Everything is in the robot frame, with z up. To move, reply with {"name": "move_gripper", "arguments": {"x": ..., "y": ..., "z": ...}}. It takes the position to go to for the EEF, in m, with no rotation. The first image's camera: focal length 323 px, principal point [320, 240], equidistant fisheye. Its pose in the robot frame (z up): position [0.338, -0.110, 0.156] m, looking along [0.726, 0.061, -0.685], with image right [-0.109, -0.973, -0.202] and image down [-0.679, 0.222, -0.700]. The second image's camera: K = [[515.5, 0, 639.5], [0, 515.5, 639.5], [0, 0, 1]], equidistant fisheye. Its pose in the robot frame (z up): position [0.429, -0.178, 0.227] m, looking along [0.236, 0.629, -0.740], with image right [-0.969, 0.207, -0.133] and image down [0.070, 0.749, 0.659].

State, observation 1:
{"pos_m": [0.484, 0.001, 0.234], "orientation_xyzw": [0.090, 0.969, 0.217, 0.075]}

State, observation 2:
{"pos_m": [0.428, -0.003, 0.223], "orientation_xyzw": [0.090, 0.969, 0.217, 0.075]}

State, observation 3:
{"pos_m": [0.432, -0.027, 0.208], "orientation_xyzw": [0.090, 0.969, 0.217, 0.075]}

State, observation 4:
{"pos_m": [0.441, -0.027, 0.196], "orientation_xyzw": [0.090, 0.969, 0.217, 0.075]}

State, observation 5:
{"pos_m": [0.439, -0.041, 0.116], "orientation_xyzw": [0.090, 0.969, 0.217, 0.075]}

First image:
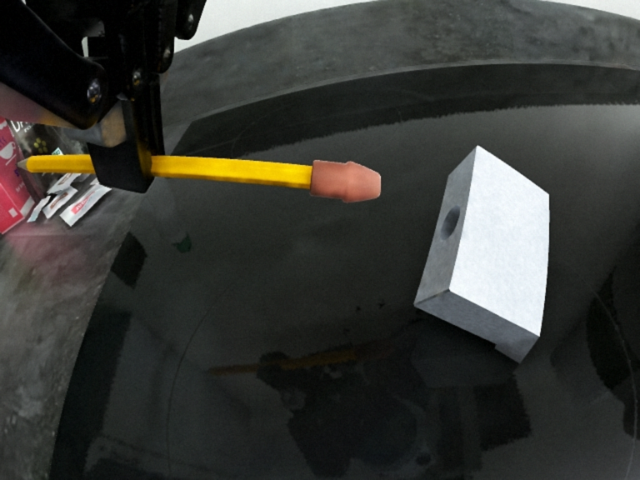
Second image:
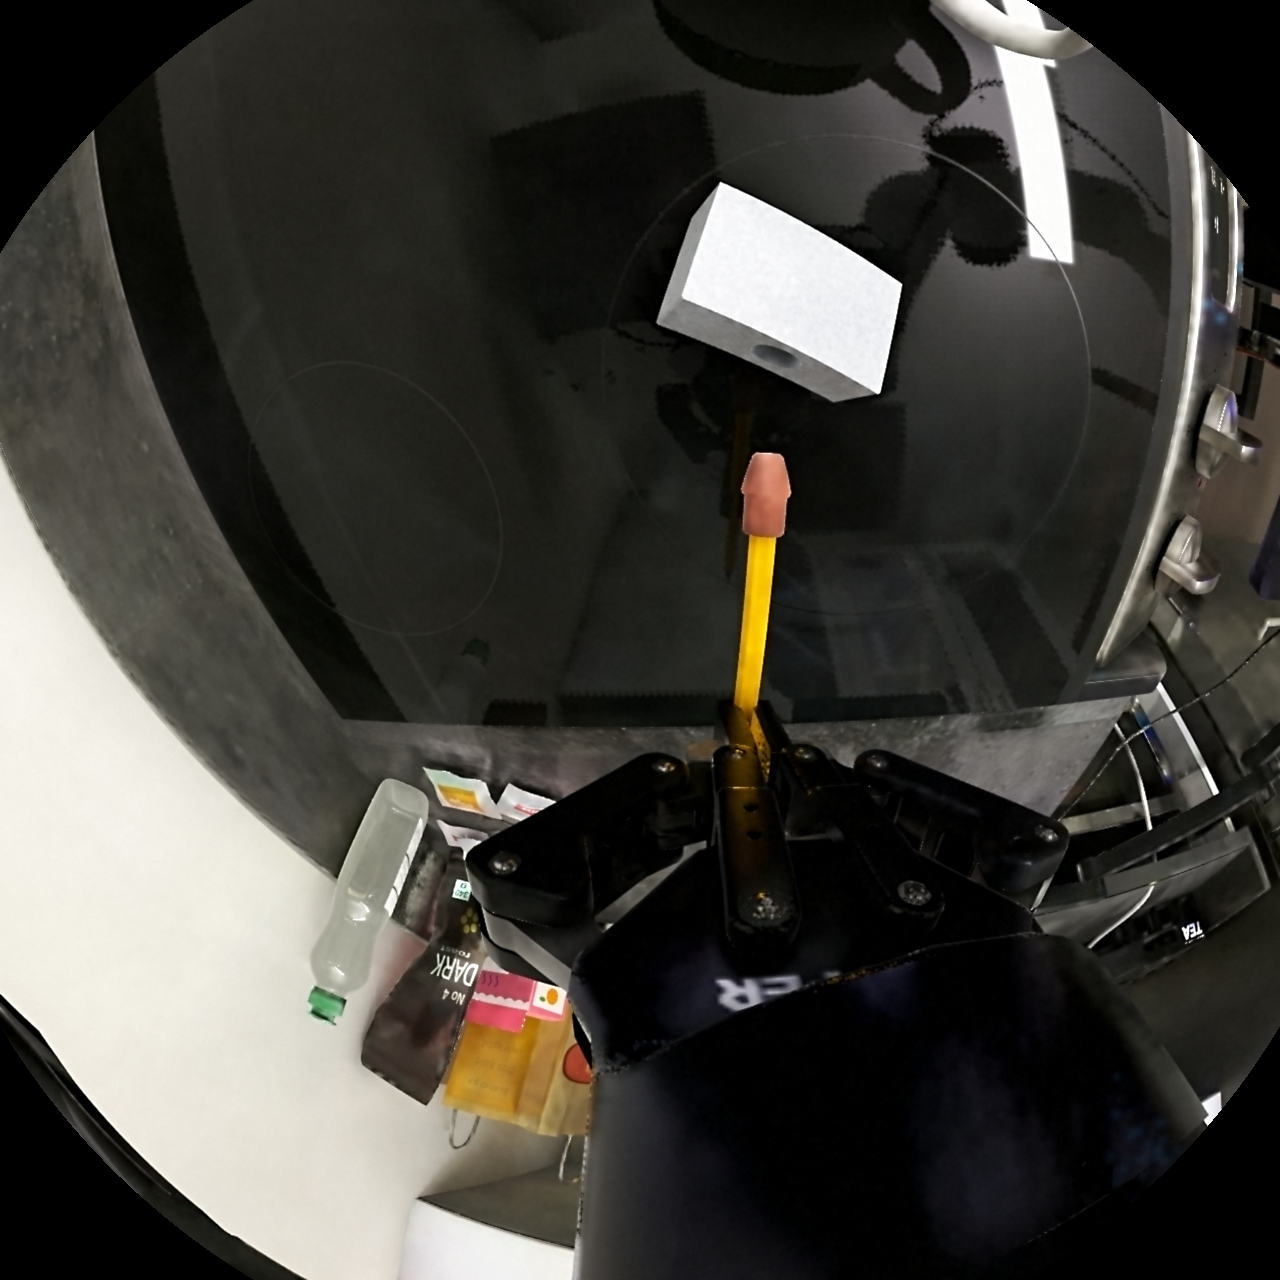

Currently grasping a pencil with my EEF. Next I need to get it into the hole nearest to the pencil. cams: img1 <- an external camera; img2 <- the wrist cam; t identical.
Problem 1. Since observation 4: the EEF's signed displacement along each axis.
[-0.002, -0.014, -0.080]
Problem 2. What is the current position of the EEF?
[0.439, -0.041, 0.116]
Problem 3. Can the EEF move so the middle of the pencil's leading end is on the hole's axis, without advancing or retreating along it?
{"name": "move_gripper", "arguments": {"x": 0.444, "y": -0.042, "z": 0.113}}
